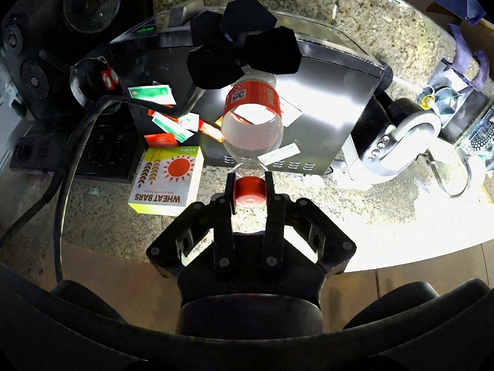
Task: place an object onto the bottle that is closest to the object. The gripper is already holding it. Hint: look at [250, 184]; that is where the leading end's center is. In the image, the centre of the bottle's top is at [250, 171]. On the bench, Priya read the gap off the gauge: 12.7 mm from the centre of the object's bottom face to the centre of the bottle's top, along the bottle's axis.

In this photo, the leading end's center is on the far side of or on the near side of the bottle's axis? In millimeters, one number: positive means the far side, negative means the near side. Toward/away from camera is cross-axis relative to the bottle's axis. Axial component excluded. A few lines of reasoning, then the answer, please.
Leading end at [250, 184], bottle at [250, 171]
Gap along the axis ≈ 12.7 mm
Pushed straight on, it lands at [250, 173]
Its miss has a component of 1.8 px to the far side
Scale that way ≈ 0.61 px/mm
Offset = 1.8 / 0.61 = 3.0 mm
So: 3.0
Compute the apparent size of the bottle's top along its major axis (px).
35
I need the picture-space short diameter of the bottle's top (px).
20
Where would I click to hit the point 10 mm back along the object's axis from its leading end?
[250, 194]
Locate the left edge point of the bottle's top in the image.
[233, 171]
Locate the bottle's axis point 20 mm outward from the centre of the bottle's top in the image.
[250, 189]
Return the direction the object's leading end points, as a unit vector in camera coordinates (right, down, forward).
[0.01, -0.85, 0.52]
